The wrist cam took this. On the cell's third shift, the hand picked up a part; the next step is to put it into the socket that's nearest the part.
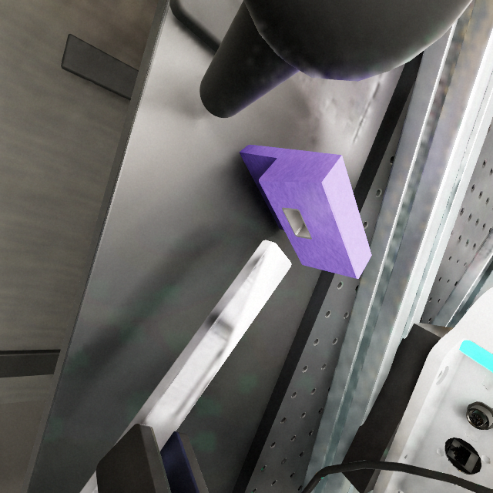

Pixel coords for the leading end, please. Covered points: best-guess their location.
(279, 250)

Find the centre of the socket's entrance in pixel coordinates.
(297, 223)

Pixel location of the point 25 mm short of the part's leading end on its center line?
(246, 296)

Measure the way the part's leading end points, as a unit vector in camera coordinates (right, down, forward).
[0.59, -0.79, 0.19]

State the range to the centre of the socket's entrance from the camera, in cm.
14.4 cm

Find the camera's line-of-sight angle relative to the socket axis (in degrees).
58

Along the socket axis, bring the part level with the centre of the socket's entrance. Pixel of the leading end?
(297, 224)

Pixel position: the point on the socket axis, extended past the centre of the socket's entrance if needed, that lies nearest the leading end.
(278, 249)

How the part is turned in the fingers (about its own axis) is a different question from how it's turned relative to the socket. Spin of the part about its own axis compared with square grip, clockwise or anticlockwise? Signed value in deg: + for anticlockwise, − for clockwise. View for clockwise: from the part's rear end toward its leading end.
9

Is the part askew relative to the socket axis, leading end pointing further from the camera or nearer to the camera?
Nearer

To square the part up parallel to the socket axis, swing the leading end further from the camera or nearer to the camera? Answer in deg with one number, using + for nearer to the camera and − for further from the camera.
-12

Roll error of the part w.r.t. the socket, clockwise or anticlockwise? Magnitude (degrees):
8 degrees anticlockwise

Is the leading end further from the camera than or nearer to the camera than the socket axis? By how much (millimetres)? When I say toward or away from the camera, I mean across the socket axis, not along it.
0 mm
